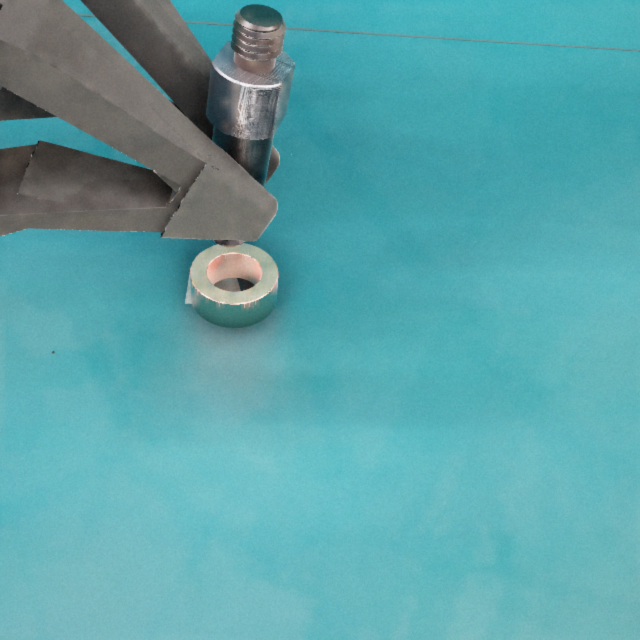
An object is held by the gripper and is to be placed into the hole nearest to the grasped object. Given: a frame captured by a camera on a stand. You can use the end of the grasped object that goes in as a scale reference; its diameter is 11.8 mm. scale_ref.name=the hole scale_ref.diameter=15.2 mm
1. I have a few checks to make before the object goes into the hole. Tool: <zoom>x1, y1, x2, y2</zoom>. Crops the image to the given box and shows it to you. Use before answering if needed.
<zoom>90, 110, 340, 360</zoom>
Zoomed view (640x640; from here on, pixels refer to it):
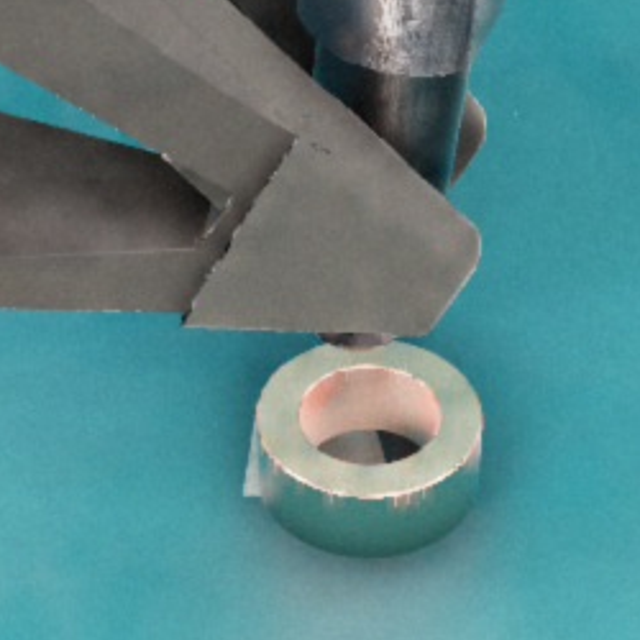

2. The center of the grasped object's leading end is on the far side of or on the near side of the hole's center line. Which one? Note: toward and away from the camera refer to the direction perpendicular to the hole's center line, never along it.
far side
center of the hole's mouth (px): (369, 414)
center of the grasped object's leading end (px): (350, 321)
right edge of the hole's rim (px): (439, 415)
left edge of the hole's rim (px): (299, 413)
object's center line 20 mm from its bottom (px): (372, 177)
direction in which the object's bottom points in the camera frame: [-0.19, 0.66, 0.73]
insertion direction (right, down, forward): [-0.08, 0.67, 0.74]
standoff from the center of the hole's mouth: 10 mm
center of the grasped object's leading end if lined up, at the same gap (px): (369, 345)
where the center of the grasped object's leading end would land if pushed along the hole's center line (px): (350, 390)
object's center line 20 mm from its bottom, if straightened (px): (350, 175)
